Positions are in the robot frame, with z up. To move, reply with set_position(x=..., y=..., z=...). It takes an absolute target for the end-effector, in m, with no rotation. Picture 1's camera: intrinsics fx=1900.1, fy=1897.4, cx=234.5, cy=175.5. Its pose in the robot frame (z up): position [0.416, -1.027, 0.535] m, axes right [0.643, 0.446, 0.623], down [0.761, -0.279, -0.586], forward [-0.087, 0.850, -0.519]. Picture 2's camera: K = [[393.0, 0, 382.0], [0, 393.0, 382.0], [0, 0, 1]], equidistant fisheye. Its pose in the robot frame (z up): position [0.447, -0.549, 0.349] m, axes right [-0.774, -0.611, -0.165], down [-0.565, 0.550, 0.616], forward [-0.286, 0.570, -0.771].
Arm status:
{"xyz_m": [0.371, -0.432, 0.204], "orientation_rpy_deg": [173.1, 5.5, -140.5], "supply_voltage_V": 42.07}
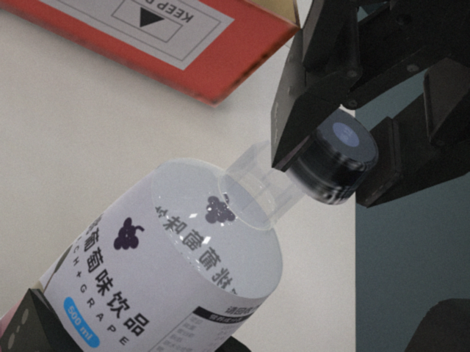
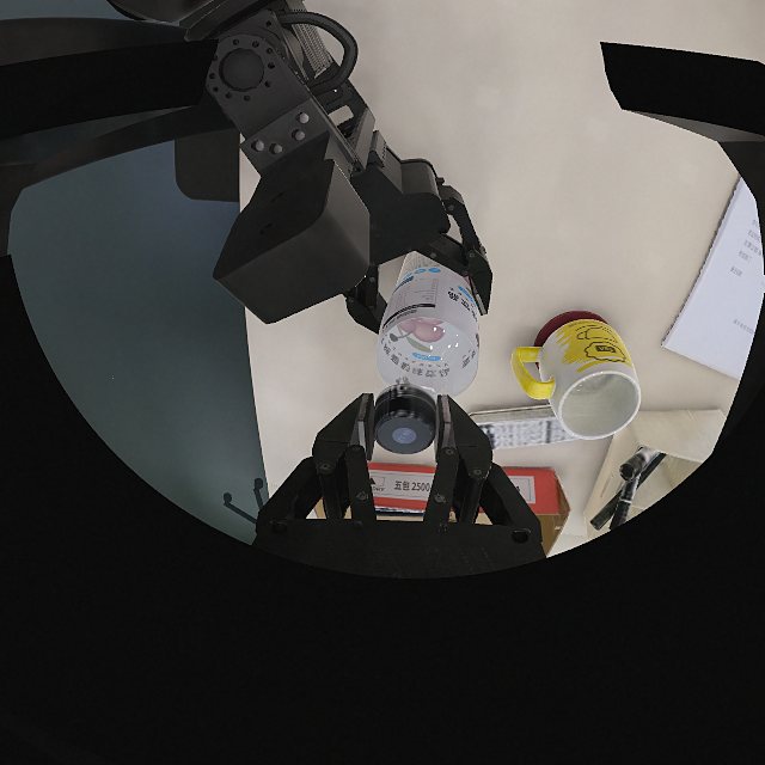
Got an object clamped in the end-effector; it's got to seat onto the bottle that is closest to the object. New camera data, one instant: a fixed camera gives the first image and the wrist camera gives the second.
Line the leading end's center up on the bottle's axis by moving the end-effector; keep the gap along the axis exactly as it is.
set_position(x=0.362, y=-0.432, z=0.204)
